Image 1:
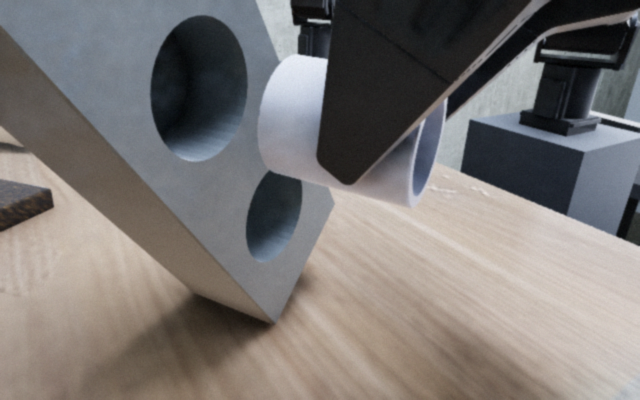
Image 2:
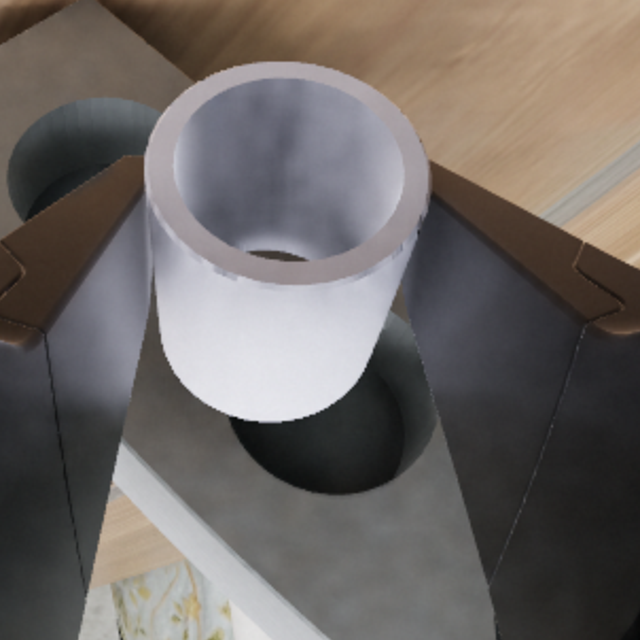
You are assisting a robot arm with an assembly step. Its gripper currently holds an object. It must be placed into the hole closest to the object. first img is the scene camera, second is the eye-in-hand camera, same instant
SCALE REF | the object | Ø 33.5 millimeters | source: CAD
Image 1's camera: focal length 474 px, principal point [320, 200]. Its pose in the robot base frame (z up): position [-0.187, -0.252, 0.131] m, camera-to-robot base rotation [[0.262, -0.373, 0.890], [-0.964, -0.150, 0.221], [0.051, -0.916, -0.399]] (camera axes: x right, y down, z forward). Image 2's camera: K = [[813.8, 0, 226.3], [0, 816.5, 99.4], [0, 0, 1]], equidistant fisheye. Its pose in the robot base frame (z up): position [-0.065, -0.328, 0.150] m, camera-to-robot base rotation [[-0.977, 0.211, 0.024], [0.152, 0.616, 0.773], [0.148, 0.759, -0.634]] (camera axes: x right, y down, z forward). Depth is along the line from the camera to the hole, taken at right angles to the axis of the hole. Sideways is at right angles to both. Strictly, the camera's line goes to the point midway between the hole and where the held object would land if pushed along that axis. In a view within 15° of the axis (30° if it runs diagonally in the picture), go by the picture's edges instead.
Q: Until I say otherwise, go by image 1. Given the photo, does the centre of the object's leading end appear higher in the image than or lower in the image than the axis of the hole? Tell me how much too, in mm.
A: lower, 2.4 mm

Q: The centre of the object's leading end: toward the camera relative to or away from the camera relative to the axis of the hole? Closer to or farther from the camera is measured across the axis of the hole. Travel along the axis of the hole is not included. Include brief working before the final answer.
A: Image 1: leading end at [288, 115], hole at [205, 91]
Image 2: leading end at [267, 322], hole at [334, 388]
Let g be the gap along the axis, d the offset away from image 1's camera, and s the offset downward in image 1
s ≈ 2.4 mm
In image 1 it looks 23.6 mm out along the axis: 0.76 g + 0.65 d - 0.01 s = 23.6
In image 2 it looks -14.0 mm across the axis (right is positive): -0.92 d - 0.39 s = -14.0
Solving: g = 18.9 mm, d = 14.2 mm
Answer: away

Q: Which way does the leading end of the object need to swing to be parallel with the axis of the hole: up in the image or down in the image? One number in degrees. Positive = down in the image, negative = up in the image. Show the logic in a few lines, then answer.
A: Leading end at [288, 115]
30 mm back along its center line: [389, 136]
If it were straight, that would be at [387, 133]
The difference has a component of 3.1 px down in the image
At about 3.9 px/mm, that's 3.1 / 3.9 = 0.8 mm
Its back end leans asin(0.8 / 30) = 2° that way, so its leading end points up in the image
Answer: +2

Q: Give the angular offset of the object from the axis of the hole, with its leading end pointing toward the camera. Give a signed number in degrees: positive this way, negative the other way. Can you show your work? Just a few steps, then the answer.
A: Leading end at [288, 115]
30 mm back along its center line: [389, 136]
If it were straight, that would be at [387, 133]
The difference has a component of 2.0 px away from the camera
At about 1.22 px/mm, that's 2.0 / 1.22 = 1.6 mm
Its back end leans asin(1.6 / 30) = 3° that way, so its leading end points toward the camera
Answer: +3
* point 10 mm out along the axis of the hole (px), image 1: [234, 96]
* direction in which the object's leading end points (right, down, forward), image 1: [-0.90, -0.25, 0.36]
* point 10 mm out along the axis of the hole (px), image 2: [345, 367]
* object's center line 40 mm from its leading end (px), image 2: [289, 165]
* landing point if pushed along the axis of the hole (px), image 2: [255, 366]
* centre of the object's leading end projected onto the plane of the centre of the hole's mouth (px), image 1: [235, 105]
